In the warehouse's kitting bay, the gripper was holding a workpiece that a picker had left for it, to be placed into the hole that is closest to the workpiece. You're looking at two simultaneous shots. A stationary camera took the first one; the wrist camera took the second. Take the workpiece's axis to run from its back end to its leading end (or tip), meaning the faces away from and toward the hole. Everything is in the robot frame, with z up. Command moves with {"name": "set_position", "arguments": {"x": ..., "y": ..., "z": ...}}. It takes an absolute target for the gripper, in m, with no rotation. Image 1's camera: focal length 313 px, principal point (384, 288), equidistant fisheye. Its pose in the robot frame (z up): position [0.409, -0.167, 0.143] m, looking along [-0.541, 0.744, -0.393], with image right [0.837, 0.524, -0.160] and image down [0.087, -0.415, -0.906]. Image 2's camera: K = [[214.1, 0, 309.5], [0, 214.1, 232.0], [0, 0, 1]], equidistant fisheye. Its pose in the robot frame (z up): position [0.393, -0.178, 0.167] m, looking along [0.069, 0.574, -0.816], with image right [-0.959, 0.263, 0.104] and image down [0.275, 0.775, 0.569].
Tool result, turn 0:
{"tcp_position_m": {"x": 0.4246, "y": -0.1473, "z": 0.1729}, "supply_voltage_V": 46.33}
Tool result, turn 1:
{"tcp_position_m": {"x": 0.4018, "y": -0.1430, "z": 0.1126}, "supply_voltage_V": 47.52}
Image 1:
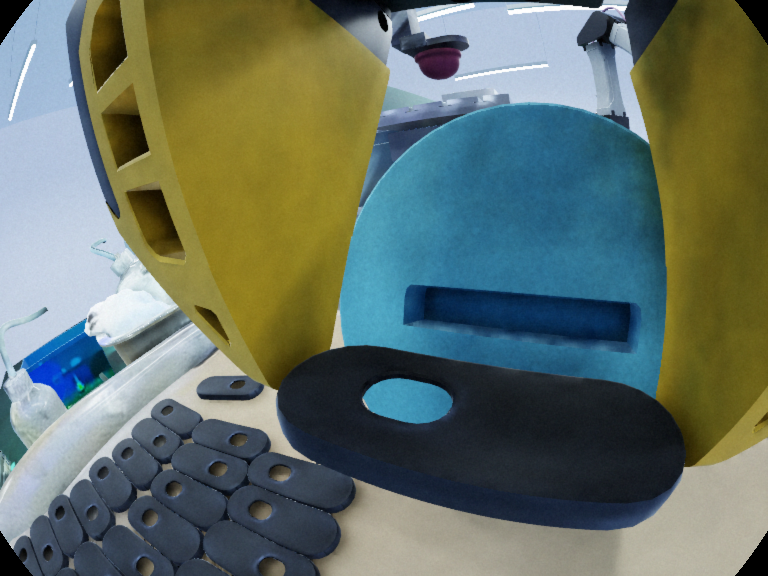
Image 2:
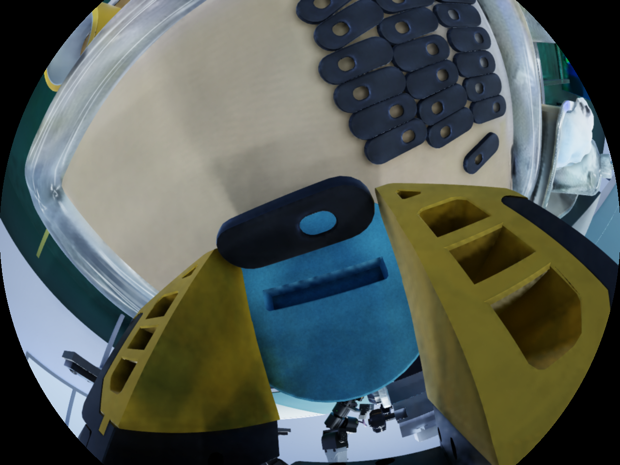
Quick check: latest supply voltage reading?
47.52 V
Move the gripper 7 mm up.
{"name": "set_position", "arguments": {"x": 0.4018, "y": -0.1430, "z": 0.1196}}
